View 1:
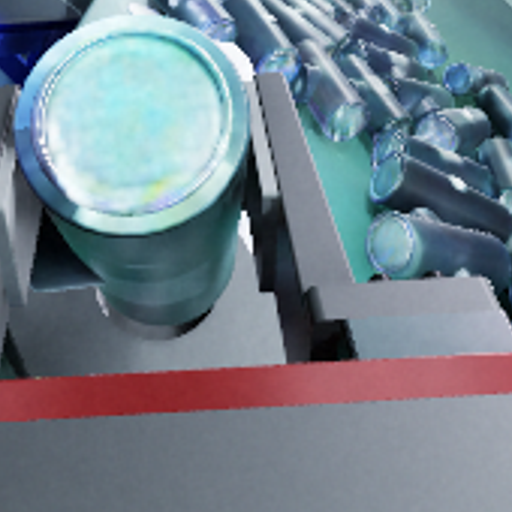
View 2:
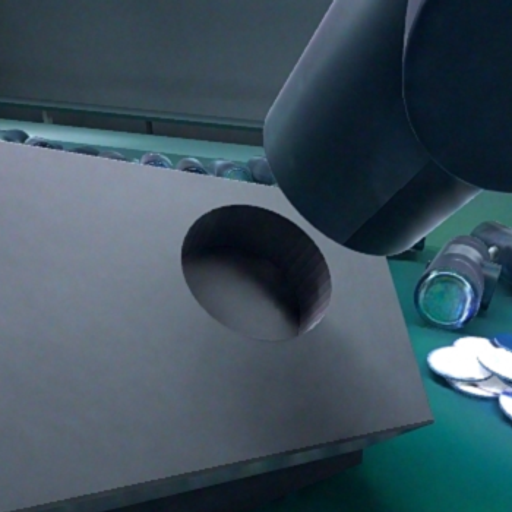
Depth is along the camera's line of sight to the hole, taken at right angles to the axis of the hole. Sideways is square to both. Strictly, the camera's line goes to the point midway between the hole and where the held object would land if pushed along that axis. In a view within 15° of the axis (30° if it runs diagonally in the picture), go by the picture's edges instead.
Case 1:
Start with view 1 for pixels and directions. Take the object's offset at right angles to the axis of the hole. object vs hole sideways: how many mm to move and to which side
4 mm, left

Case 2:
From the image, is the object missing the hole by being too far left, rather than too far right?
No

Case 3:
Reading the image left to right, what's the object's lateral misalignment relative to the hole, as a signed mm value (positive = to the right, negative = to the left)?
+4 mm

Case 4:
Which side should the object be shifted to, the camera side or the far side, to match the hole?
The far side, 6 mm.

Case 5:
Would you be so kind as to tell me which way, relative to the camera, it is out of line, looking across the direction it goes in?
Toward the camera

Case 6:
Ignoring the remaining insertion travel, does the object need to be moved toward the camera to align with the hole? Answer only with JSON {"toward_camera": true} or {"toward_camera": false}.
{"toward_camera": false}

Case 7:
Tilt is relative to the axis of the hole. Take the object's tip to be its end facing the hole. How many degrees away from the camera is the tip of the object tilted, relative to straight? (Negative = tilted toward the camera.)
3°
